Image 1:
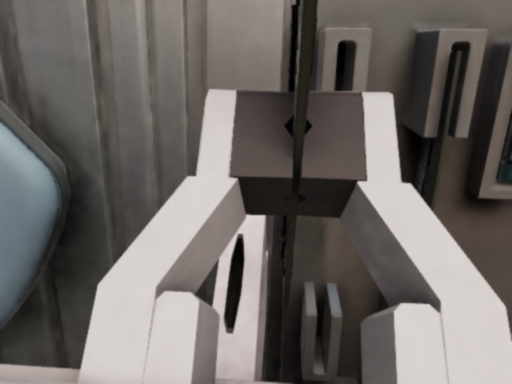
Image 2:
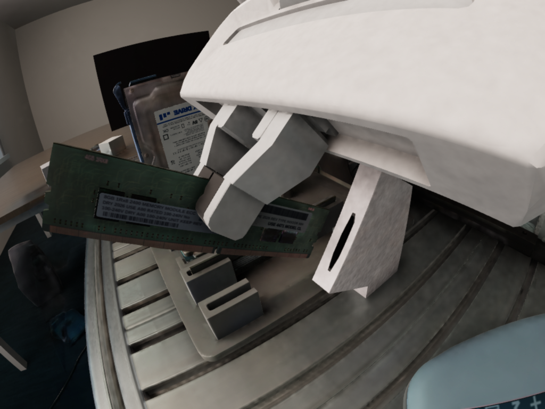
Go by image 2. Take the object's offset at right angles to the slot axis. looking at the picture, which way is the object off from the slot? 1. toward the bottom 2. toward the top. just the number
2

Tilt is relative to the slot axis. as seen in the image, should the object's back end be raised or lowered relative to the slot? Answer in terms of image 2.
it should be lowered.

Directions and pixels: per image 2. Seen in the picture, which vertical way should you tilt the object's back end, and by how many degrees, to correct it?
Down, 2°

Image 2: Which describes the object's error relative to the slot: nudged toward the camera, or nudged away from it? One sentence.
It's nudged away from the camera.

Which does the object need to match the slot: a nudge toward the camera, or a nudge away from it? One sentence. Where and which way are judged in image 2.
It needs a nudge toward the camera.

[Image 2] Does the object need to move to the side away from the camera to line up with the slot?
No
